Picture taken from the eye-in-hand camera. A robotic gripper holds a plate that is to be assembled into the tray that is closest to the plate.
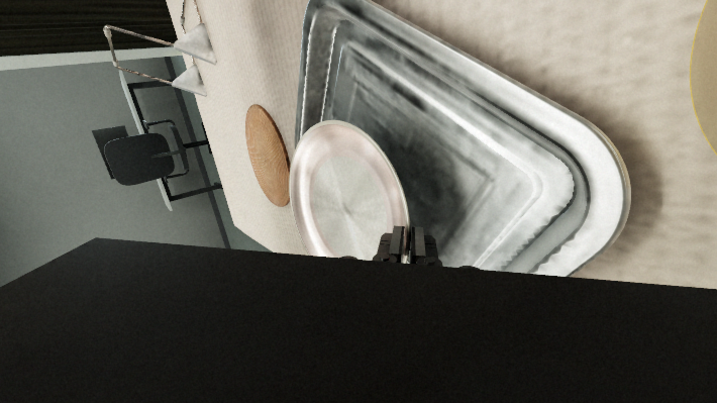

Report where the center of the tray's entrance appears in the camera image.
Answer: (379, 169)
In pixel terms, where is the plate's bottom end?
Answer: (346, 211)
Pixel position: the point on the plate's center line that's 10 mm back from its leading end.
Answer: (336, 214)
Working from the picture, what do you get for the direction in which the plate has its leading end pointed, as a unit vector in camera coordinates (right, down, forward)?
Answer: [0.77, -0.25, 0.59]
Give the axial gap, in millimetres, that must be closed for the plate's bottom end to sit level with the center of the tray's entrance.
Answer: 23.1 mm
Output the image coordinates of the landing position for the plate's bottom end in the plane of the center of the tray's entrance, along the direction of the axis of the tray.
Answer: (368, 202)
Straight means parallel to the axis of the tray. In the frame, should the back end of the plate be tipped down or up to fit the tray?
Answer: down
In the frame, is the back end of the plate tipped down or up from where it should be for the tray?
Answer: up
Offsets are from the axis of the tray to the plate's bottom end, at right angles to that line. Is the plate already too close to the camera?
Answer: No
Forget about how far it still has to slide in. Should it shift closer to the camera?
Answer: Yes
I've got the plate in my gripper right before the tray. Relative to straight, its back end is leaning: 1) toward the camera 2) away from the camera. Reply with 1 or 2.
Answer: 1
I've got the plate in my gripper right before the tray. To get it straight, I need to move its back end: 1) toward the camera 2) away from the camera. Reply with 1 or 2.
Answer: 2
